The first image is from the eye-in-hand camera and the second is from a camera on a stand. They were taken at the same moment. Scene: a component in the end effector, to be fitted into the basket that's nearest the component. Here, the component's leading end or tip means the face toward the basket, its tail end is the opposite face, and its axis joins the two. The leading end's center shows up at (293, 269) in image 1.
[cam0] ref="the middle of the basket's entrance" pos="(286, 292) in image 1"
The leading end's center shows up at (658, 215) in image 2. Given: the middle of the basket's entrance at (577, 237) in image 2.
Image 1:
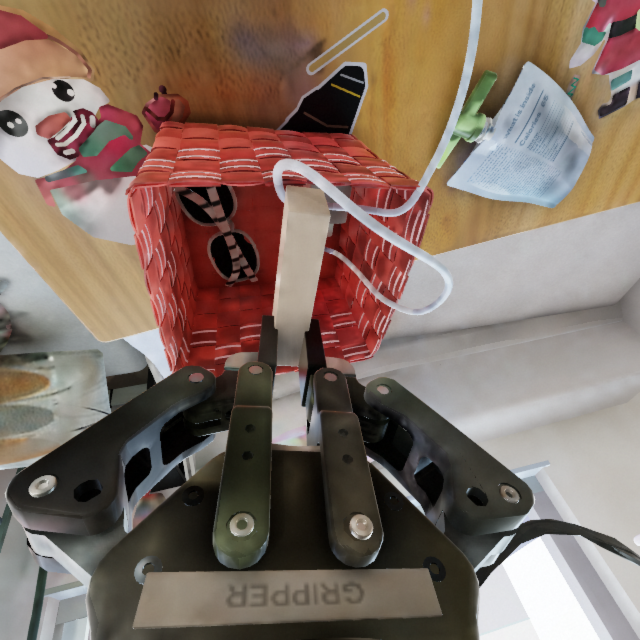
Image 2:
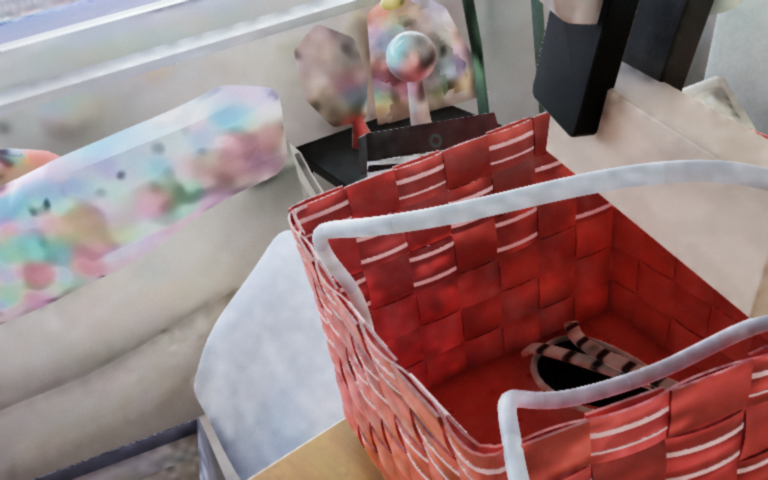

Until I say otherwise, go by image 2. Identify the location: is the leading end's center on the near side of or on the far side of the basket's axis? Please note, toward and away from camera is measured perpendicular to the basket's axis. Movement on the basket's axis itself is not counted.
near side

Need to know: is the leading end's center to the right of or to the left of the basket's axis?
right

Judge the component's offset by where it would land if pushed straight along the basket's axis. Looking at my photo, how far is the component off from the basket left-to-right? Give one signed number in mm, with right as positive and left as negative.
+18.8 mm

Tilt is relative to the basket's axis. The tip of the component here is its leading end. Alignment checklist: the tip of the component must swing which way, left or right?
right
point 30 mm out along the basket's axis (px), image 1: (297, 332)
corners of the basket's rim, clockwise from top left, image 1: (131, 180), (426, 181), (371, 353), (178, 377)
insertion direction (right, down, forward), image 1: [-0.24, -0.70, 0.68]
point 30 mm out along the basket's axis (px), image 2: (571, 131)
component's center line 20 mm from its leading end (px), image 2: (676, 131)
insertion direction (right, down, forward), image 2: [0.17, 0.86, 0.49]
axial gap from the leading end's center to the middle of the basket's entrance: 18.7 mm
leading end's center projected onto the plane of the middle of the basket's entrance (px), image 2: (658, 286)
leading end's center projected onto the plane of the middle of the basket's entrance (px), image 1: (286, 245)
